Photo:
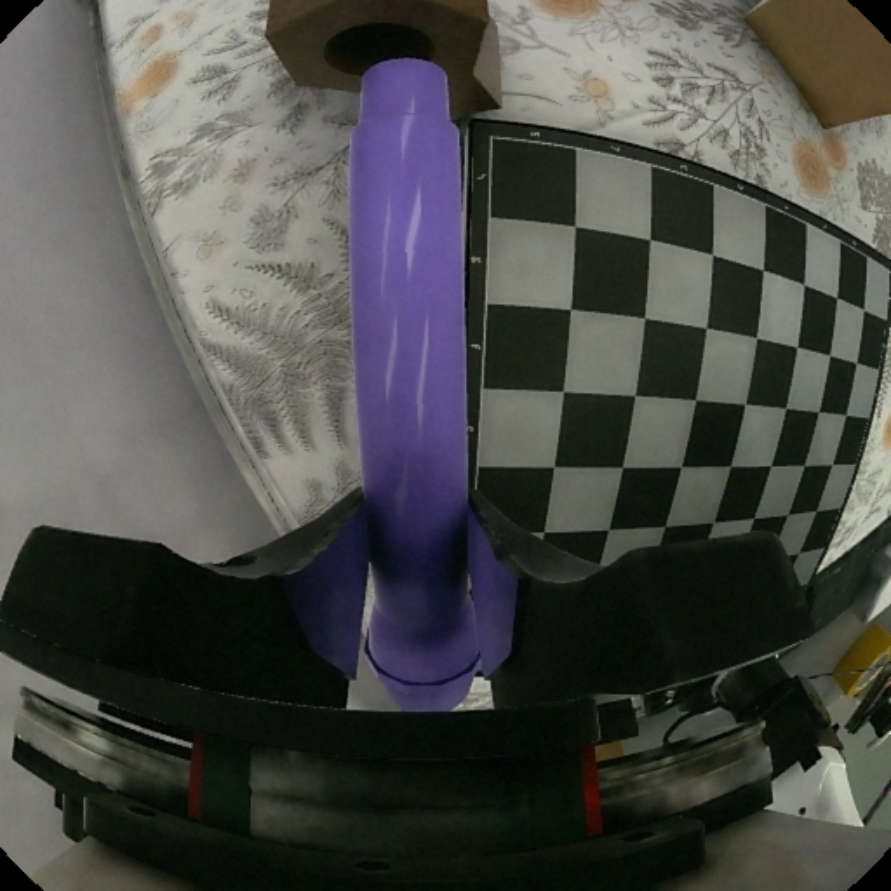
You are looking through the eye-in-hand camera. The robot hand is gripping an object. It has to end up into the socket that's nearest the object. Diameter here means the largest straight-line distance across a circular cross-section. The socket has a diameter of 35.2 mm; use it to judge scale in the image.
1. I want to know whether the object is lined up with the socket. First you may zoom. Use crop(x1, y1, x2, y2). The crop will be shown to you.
crop(130, 0, 680, 550)
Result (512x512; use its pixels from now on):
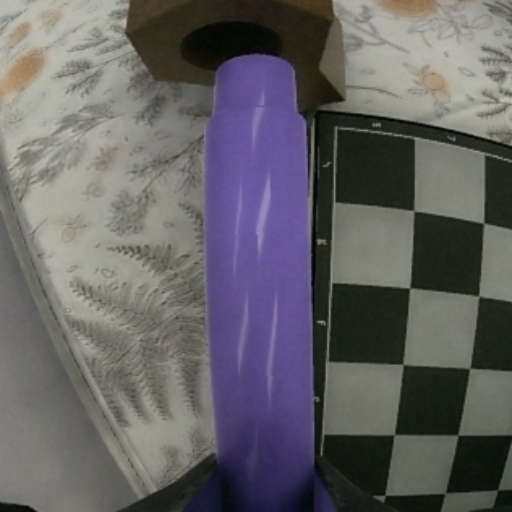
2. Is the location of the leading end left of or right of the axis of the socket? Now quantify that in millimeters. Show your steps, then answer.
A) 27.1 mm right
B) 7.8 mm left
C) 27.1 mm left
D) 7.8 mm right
Leading end at [255, 71], socket at [231, 48]
Gap along the axis ≈ 14.6 mm
Pushed straight in, it lands at [255, 38]
Its miss has a component of 23.7 px right
Scale that way ≈ 3.04 px/mm
Offset = 23.7 / 3.04 = 7.8 mm
Final answer: D
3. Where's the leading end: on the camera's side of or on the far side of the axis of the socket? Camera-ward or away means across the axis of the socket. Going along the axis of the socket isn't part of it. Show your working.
Leading end at [255, 71], socket at [231, 48]
Gap along the axis ≈ 14.6 mm
Pushed straight in, it lands at [255, 38]
Its miss has a component of 9.9 px towards the camera
Scale that way ≈ 1.46 px/mm
Offset = 9.9 / 1.46 = 6.8 mm
Final answer: Camera's side
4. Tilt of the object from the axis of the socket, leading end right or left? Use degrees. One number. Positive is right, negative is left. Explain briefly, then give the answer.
Leading end at [255, 71]
50 mm back along its center line: [256, 212]
If it were straight, that would be at [256, 212]
The difference has a component of 0.2 px right
At about 3.33 px/mm, that's 0.2 / 3.33 = 0.1 mm
Its tail end leans asin(0.1 / 50) = 0° that way
Final answer: 0
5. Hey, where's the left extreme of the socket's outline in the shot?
[179, 52]
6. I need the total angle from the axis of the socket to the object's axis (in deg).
1
